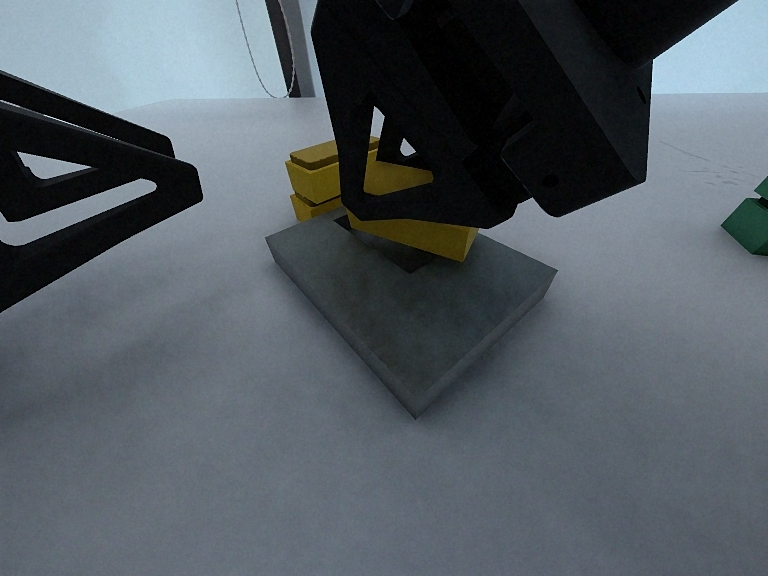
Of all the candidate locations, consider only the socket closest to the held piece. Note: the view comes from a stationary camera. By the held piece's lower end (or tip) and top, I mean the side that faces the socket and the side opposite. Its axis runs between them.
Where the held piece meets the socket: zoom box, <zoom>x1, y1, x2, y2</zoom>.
<zoom>290, 70, 590, 370</zoom>
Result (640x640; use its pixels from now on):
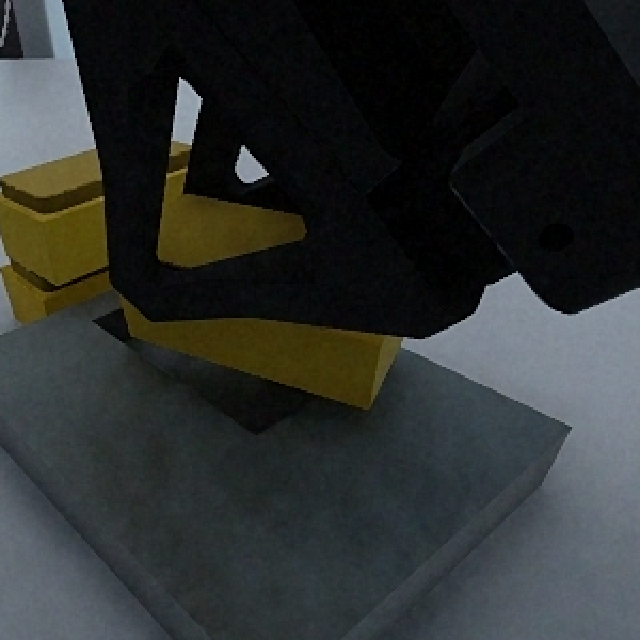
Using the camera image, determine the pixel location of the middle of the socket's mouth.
(216, 343)
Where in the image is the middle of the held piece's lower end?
(267, 329)
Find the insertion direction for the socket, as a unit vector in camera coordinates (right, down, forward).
[0.05, 0.71, 0.70]
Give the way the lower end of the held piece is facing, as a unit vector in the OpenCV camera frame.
[0.11, 0.58, 0.81]
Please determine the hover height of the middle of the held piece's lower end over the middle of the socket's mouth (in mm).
7 mm
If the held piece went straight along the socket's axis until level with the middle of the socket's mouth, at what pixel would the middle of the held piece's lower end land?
(266, 351)
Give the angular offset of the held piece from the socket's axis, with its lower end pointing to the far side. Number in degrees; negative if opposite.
10
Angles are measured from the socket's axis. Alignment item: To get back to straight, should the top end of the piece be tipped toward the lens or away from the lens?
The top end should be tipped 10° away from the lens.
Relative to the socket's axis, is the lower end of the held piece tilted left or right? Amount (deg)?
Right, 3 degrees
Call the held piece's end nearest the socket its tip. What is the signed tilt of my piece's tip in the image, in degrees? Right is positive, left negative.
3°
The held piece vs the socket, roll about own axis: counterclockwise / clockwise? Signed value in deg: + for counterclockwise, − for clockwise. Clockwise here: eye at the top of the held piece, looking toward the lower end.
20
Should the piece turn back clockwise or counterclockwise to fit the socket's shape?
clockwise
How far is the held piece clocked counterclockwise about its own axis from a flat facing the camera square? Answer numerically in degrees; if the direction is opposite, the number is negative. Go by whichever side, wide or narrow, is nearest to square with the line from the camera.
-26
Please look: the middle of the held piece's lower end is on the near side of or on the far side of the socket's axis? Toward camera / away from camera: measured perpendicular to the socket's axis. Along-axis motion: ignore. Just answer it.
Near side
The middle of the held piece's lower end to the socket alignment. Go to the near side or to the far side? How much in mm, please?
Far side, 4 mm
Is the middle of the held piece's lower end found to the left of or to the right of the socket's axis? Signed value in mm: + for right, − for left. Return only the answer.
13
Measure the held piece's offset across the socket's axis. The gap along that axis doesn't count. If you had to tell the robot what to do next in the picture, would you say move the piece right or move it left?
I'd say move it left.
